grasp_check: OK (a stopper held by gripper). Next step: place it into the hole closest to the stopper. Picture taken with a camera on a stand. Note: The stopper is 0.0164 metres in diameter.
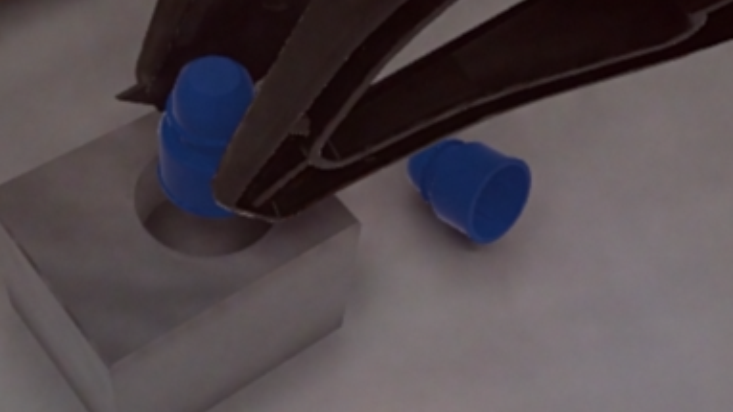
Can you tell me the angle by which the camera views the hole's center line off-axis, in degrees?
37

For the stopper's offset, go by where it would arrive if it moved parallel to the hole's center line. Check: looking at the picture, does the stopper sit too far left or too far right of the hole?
Too far right

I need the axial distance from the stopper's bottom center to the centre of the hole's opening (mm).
4

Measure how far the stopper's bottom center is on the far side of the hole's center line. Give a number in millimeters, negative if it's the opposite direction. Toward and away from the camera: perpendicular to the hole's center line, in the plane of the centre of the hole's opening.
1

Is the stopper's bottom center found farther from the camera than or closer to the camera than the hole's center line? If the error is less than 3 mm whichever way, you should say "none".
none

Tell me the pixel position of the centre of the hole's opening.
(207, 196)

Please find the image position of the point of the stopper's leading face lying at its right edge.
(273, 172)

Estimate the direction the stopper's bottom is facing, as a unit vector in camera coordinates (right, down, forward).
[-0.10, 0.53, 0.84]

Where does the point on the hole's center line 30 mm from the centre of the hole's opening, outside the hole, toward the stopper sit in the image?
(207, 50)

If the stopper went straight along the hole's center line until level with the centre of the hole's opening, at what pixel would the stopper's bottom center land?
(216, 189)

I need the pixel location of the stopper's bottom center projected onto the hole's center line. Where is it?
(207, 179)

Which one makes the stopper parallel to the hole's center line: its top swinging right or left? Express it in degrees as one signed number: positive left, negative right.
-1

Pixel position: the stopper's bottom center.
(216, 171)

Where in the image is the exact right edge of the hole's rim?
(280, 197)

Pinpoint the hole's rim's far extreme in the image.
(208, 140)
